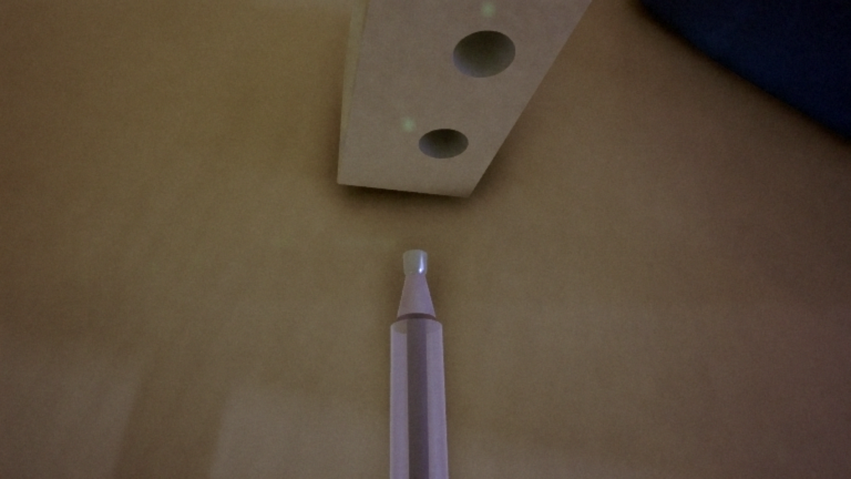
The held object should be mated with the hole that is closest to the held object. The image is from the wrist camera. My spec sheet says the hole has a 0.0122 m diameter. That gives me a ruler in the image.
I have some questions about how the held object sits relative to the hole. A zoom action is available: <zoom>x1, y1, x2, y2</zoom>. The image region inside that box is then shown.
<zoom>190, 50, 610, 470</zoom>
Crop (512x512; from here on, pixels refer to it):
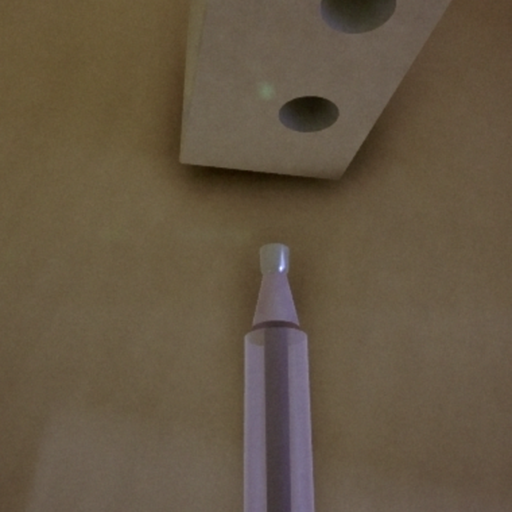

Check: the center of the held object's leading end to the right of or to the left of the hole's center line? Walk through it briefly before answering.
Leading end at (274, 250), hole at (308, 115)
Gap along the axis ≈ 30.3 mm
Pushed straight in, it lands at (272, 108)
Its miss has a component of 35.7 px to the left
Scale that way ≈ 5.02 px/mm
Offset = 35.7 / 5.02 = 7.1 mm
So: Left

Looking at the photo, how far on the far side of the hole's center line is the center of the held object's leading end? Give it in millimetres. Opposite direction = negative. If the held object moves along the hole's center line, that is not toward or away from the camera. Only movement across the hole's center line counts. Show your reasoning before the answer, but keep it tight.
Leading end at (274, 250), hole at (308, 115)
Gap along the axis ≈ 30.3 mm
Pushed straight in, it lands at (272, 108)
Its miss has a component of 7.2 px nearer to the camera
Scale that way ≈ 3.01 px/mm
Offset = 7.2 / 3.01 = 2.4 mm
So: -2.4

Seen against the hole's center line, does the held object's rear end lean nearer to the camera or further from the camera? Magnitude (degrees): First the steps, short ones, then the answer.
If it were straight, the held object would be seen about 66° from end-on
It's seen about 64° from end-on
Its rear end leans 66 - 64 = 2° nearer to the camera, so its leading end points further from the camera
So: Nearer, 2 degrees
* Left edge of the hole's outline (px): (278, 115)
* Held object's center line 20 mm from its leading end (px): (276, 361)
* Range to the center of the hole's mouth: 12.9 cm
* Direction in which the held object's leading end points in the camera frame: [-0.03, -0.88, 0.47]
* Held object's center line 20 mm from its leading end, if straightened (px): (275, 362)
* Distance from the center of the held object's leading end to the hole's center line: 7.5 mm
